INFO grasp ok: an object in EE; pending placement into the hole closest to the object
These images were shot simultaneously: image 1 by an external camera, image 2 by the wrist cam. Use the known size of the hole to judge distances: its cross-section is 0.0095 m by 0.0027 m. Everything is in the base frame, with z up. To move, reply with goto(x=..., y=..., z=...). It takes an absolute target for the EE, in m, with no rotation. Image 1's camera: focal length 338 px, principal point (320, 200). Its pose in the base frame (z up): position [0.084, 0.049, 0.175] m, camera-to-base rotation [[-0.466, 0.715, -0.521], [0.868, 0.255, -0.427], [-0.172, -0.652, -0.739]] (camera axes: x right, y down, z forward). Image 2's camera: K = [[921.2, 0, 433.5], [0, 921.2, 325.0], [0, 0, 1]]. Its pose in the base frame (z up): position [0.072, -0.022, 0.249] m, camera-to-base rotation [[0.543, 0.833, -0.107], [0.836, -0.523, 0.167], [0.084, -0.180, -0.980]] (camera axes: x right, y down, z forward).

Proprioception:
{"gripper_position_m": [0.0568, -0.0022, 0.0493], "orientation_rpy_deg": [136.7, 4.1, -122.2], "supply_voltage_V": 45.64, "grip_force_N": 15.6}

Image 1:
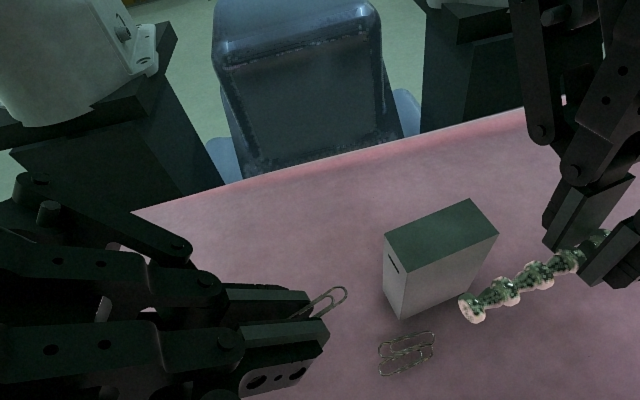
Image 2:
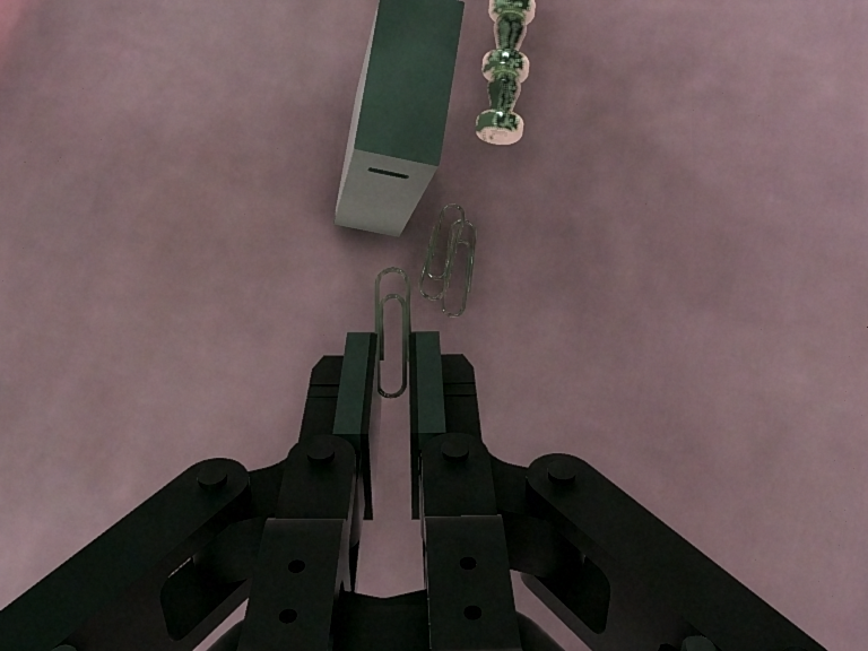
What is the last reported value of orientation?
[136.7, 4.1, -122.2]
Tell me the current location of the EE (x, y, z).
[0.0568, -0.0022, 0.0493]
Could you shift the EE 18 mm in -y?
goto(x=0.0568, y=-0.0202, z=0.0493)
